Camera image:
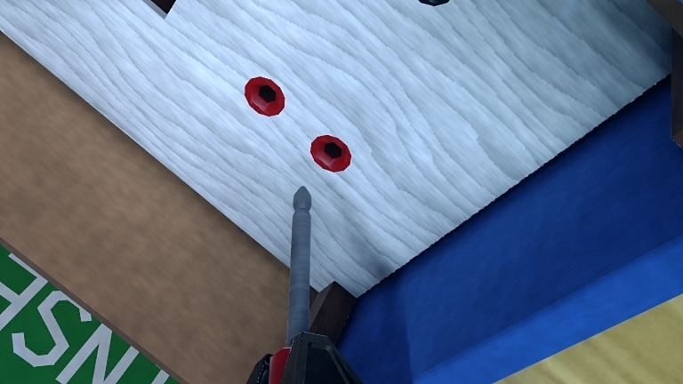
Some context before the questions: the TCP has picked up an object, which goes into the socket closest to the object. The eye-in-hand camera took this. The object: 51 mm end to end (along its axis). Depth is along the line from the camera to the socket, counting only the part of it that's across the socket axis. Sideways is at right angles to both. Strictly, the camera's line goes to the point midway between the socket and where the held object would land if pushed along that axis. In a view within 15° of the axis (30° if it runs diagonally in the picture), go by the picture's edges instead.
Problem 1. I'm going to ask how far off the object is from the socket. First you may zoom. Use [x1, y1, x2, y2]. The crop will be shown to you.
[150, 70, 390, 310]
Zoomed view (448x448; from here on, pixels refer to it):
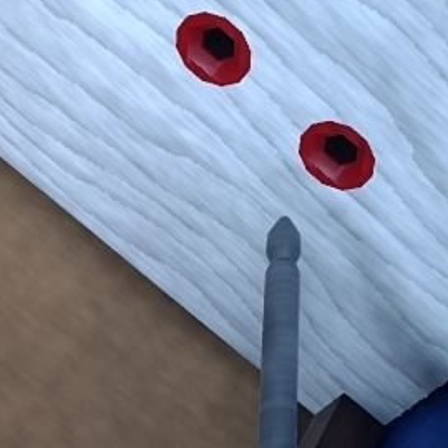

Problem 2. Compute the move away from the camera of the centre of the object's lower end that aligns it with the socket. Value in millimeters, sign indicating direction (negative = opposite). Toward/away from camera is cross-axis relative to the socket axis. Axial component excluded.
0.4

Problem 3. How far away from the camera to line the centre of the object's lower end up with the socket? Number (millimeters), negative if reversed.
0.4

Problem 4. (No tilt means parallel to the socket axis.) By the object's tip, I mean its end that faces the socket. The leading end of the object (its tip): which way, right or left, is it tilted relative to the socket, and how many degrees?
Left, 24°

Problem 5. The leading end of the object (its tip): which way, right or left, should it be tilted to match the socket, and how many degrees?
Right, 24°

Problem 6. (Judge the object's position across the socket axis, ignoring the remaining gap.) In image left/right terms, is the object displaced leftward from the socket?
Yes

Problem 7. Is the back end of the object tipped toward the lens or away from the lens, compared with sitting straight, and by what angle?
Away from the lens, 2°

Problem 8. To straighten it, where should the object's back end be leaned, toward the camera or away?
It should be leaned toward the camera.
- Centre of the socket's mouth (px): [336, 156]
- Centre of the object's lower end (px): [284, 220]
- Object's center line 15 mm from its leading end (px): [281, 325]
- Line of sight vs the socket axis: 40 degrees
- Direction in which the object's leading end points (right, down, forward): [-0.01, -0.77, 0.64]
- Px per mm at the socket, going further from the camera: 6.2
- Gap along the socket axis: 15.4 mm
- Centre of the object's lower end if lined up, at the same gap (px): [290, 226]
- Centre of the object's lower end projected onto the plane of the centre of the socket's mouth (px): [331, 149]
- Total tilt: 24 degrees
